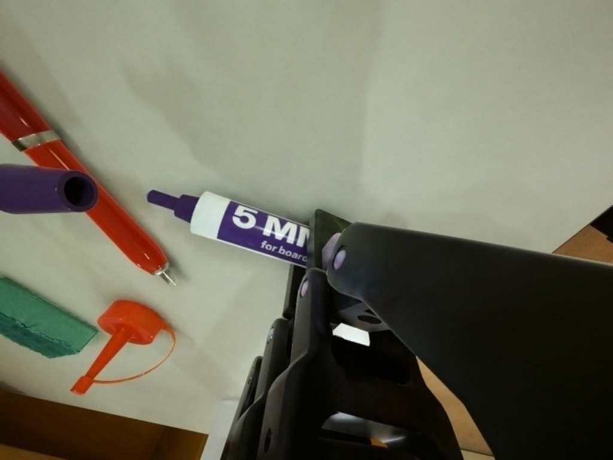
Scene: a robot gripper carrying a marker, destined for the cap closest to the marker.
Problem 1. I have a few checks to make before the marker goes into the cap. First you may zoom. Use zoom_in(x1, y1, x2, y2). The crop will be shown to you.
zoom_in(0, 50, 270, 320)
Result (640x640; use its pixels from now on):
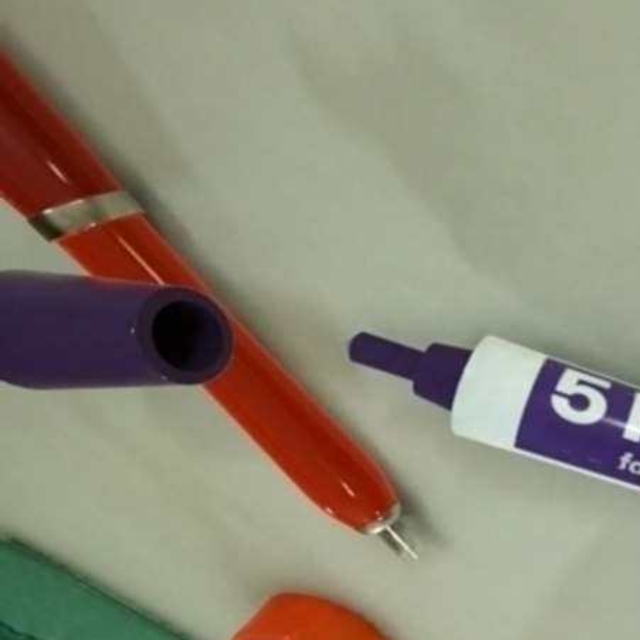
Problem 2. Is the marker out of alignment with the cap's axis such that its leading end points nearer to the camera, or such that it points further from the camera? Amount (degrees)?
nearer, 11 degrees
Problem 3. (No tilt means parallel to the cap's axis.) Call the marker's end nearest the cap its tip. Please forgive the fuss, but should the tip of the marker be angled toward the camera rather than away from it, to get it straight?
No
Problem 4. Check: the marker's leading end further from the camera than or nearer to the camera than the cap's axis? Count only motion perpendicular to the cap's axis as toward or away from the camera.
nearer
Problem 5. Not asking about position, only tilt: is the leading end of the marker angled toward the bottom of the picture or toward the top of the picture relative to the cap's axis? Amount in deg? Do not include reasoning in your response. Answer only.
up, 18 degrees
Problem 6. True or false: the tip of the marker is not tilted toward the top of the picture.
False
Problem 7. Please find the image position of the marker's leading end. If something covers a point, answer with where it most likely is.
(344, 342)
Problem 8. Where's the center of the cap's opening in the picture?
(190, 336)
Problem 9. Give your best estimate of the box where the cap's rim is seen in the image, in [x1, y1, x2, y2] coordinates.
[151, 300, 223, 371]
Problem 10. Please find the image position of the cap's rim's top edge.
(186, 300)
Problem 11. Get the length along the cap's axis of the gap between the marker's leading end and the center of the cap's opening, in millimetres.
27.0 mm
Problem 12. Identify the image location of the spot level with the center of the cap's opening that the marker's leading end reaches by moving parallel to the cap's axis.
(165, 334)
